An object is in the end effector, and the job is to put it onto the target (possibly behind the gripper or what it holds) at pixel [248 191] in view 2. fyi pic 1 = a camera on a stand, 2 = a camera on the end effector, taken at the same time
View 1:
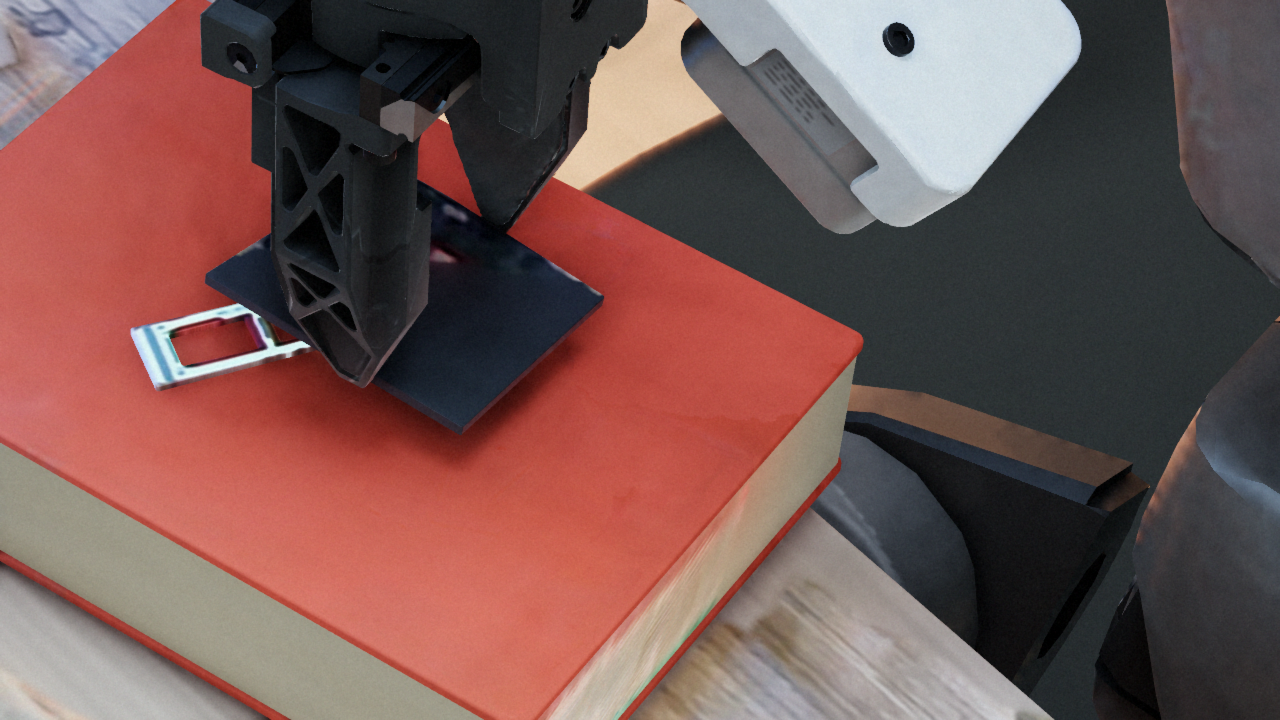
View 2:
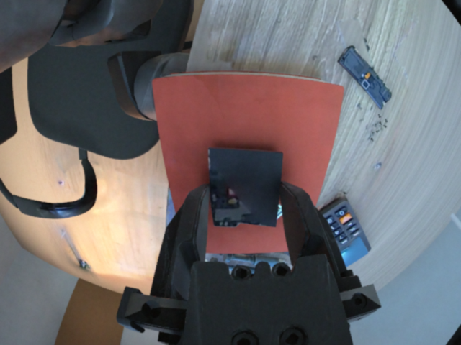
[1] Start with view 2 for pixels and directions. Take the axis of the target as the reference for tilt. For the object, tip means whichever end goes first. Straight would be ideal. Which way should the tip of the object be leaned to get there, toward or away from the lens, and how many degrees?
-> Toward the lens, 6.5°
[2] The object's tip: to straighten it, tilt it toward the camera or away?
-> Toward, by 6.5°.
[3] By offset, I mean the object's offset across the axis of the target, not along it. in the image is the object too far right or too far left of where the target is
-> too far left
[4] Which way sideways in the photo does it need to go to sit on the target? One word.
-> right
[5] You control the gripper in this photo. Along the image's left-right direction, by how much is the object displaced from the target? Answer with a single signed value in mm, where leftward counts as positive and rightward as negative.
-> +1 mm
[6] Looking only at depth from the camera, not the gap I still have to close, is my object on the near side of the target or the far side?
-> It's on the near side.
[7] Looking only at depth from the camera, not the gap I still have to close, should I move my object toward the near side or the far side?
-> Toward the far side.
